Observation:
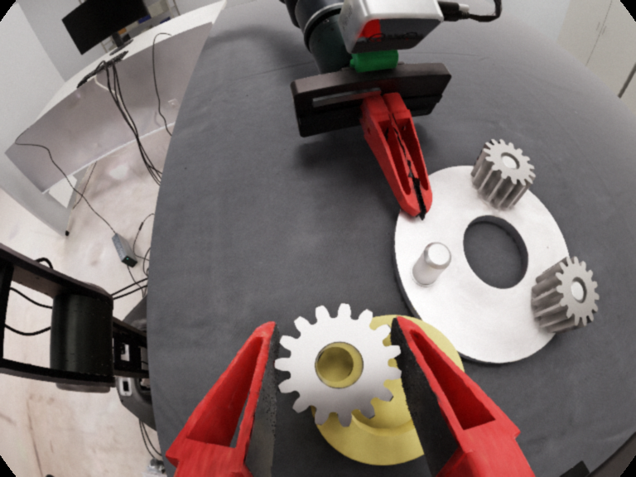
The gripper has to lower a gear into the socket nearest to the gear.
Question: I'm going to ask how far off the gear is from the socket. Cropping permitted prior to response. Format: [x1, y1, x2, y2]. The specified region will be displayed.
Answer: [130, 147, 460, 477]
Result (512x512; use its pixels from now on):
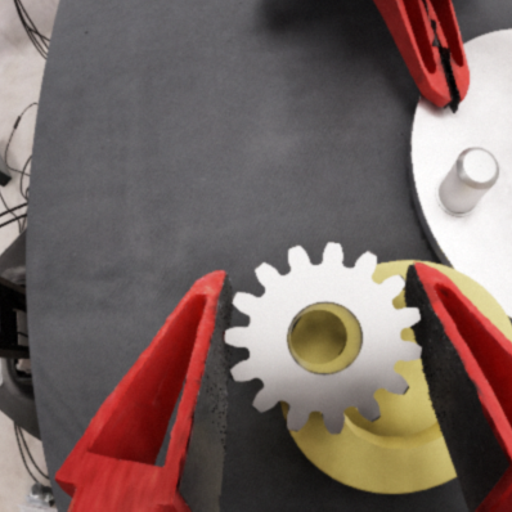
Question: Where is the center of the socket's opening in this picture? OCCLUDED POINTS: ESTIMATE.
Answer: (406, 380)
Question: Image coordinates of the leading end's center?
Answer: (318, 336)
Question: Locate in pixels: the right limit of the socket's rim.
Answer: (476, 371)
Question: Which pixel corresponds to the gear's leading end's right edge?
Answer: (397, 333)
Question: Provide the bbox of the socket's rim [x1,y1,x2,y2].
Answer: [331, 310, 475, 448]
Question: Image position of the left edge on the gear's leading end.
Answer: (239, 336)
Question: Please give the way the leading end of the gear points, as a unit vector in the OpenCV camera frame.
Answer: [0.01, 0.45, 0.89]
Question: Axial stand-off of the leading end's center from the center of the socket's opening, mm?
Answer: Can't tell exactly from nearly end-on: about 1 to 15 mm. A look from the side would settle it.
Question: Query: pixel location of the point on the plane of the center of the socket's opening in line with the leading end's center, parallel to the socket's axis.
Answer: (320, 336)
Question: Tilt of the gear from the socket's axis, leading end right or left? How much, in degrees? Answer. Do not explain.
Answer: Left, 5°
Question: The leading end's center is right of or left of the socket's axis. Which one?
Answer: Left
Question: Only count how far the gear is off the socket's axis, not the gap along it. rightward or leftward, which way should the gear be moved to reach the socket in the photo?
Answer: rightward
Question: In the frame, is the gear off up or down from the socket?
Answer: up
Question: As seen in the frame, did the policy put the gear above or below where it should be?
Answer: Above
